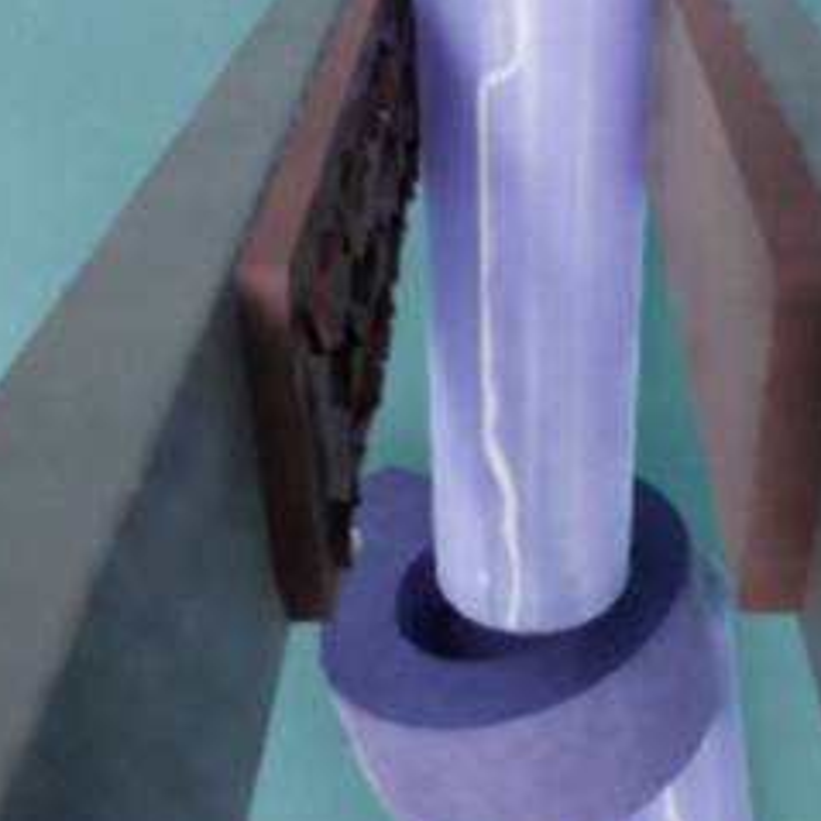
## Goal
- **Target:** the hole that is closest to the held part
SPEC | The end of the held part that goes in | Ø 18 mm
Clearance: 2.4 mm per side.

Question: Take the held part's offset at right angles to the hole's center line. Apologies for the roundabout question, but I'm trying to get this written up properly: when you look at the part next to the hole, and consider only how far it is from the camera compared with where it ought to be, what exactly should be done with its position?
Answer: Move it farther from the camera

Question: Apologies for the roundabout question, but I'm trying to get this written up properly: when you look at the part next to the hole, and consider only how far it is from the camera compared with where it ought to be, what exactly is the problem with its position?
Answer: It's too close to the camera

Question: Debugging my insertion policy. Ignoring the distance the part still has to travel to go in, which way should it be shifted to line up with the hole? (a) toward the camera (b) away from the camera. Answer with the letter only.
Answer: b

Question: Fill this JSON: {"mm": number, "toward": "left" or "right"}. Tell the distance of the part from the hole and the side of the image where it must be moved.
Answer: {"mm": 2.9, "toward": "left"}

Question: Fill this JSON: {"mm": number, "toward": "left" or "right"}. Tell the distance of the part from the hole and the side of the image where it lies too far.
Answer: {"mm": 2.9, "toward": "right"}

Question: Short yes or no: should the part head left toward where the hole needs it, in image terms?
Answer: Yes

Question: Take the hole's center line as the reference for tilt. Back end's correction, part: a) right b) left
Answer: b

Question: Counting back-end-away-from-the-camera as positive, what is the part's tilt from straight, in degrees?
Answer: -3.8 degrees
